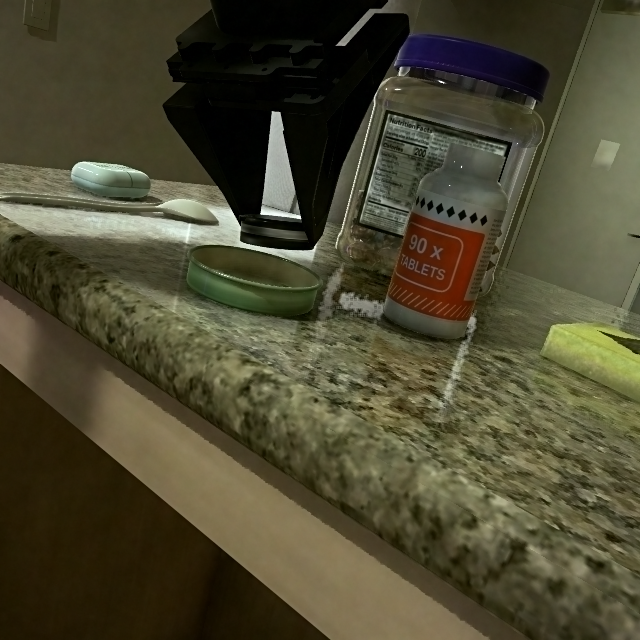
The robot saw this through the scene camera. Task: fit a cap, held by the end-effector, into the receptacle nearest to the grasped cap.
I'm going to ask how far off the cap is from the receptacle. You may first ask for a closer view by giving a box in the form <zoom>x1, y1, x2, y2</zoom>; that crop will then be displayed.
<zoom>120, 140, 370, 390</zoom>
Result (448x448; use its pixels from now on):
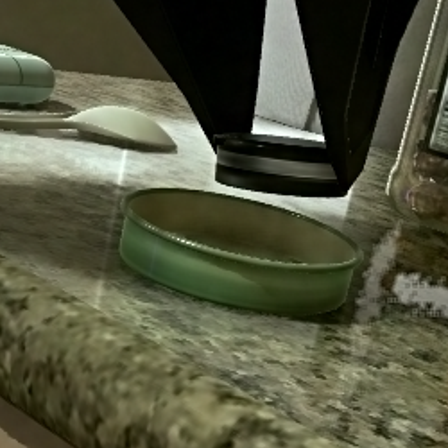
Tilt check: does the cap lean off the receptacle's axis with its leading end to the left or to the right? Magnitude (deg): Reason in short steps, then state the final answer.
Leading end at [281, 187]
10 mm back along its center line: [284, 154]
If it were straight, that would be at [288, 155]
The difference has a component of 4.2 px to the left
At about 3.35 px/mm, that's 4.2 / 3.35 = 1.3 mm
Its back end leans asin(1.3 / 10) = 7° that way, so its leading end points to the right
Answer: 7° right
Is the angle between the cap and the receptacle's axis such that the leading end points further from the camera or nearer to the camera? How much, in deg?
5° nearer
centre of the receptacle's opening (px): [245, 224]
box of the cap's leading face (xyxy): [214, 178, 347, 198]
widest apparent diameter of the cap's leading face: 134 px
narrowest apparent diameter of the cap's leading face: 14 px
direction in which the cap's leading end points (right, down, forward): [-0.12, 0.97, 0.22]
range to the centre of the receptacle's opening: 33.3 cm
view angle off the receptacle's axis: 77°
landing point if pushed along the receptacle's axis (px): [272, 227]
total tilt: 9°
